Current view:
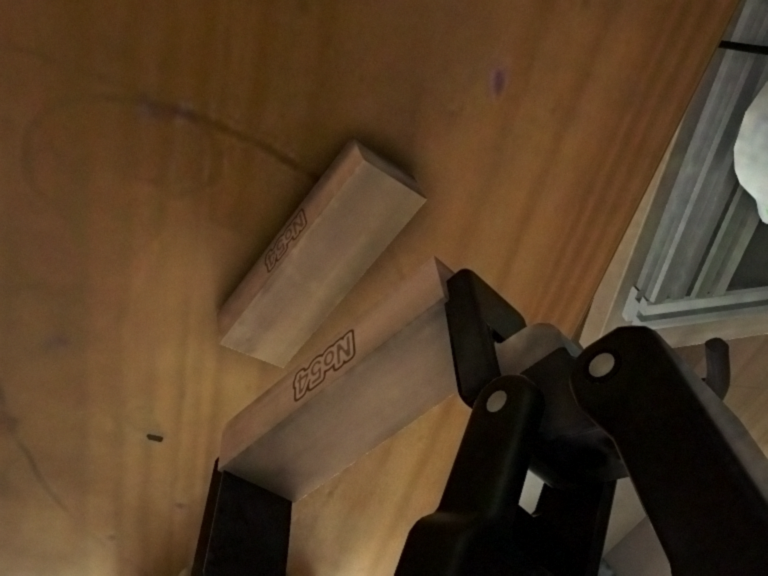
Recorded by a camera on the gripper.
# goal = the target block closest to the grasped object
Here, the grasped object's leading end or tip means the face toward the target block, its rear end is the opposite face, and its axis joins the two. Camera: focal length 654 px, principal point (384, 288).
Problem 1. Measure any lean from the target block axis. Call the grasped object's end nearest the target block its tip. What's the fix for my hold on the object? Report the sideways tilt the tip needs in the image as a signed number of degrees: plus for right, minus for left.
-9°
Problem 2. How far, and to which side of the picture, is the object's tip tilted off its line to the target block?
9° to the right
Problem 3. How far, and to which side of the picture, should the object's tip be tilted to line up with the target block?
9° to the left
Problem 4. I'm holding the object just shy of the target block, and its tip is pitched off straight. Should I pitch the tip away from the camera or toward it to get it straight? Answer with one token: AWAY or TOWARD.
TOWARD
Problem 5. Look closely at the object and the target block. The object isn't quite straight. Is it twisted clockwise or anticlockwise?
clockwise
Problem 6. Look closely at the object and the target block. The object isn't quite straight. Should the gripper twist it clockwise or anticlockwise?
anticlockwise
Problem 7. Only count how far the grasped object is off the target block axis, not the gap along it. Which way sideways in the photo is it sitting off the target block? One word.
right
